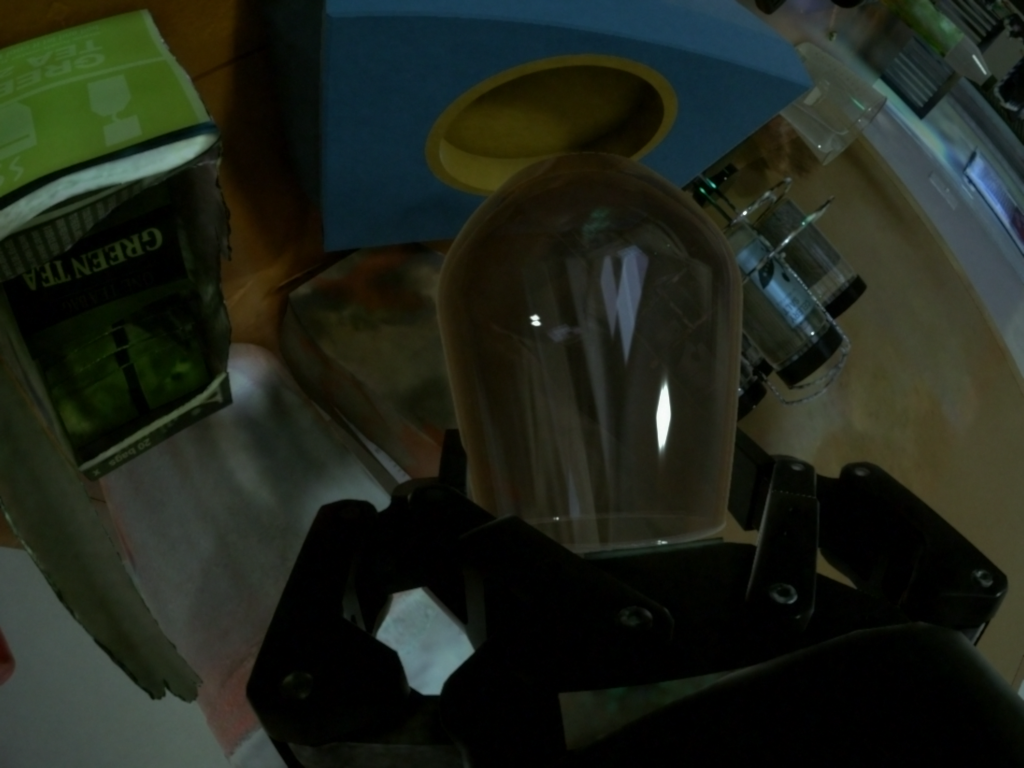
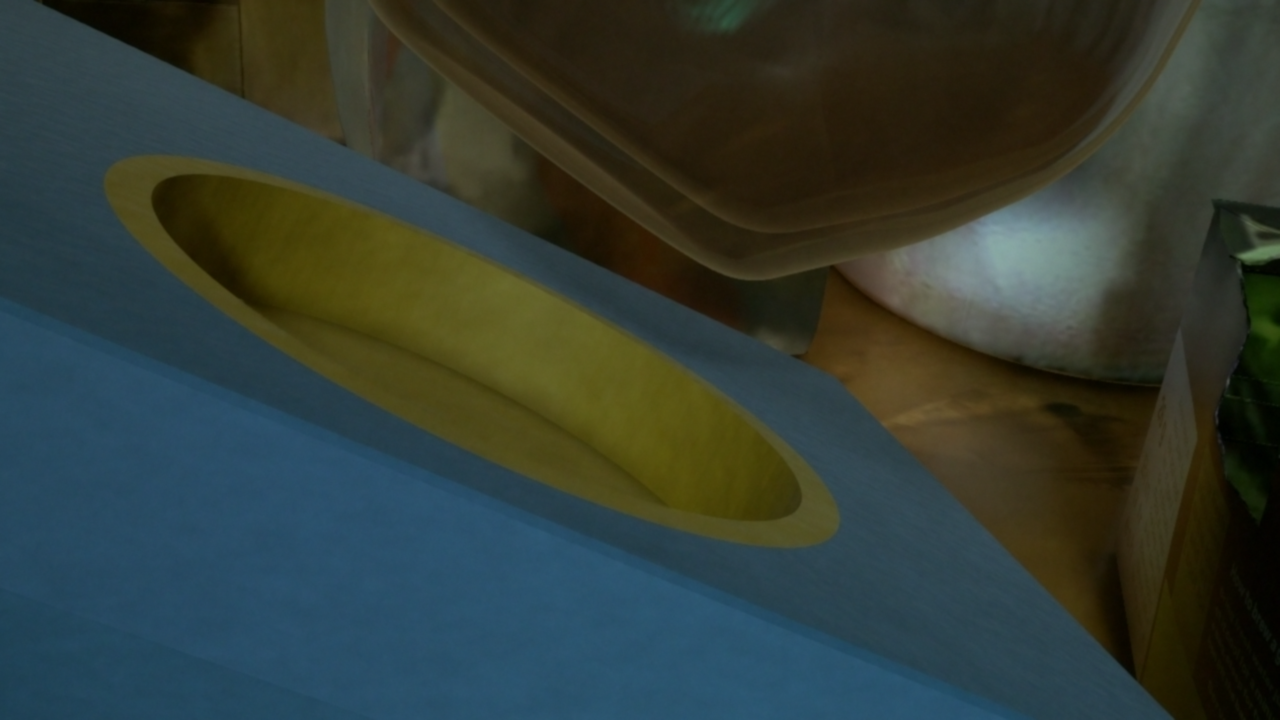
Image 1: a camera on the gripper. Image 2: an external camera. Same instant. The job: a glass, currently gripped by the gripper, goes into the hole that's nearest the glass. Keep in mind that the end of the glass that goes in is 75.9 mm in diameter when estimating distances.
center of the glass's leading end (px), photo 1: [579, 192]
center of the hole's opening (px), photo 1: [554, 138]
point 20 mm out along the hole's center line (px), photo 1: [568, 187]
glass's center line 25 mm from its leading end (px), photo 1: [586, 260]
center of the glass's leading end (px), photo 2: [555, 147]
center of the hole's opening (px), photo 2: [493, 334]
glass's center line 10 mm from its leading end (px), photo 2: [609, 72]
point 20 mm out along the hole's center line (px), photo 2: [571, 176]
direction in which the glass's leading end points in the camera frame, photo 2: [-0.60, 0.79, 0.14]
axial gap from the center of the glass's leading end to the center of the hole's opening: 22.2 mm
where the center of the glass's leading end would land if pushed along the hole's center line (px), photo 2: [468, 324]
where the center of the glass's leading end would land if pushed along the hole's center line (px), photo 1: [563, 137]
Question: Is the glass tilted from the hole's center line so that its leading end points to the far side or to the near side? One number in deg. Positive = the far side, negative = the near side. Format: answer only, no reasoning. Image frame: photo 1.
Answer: +5.6
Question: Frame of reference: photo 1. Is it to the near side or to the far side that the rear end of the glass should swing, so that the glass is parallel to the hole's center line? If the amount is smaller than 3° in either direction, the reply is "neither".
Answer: far side
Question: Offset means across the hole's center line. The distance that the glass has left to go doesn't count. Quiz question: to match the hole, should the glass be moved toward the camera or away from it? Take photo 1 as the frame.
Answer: Toward it
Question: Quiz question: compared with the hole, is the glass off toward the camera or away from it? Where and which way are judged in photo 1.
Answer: Away from it
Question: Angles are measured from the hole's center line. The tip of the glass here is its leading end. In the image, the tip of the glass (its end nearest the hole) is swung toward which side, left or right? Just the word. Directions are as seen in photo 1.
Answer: right
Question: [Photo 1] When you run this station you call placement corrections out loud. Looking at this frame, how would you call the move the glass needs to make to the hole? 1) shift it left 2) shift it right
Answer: 1
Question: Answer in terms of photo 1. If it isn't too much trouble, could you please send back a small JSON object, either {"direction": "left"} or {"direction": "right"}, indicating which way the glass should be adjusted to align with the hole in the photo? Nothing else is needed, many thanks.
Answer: {"direction": "left"}
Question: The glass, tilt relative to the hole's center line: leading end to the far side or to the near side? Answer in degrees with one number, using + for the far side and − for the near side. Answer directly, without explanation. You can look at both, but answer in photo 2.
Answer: -1.3
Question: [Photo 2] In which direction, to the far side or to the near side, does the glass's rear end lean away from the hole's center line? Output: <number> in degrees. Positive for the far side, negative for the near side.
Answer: +1.3
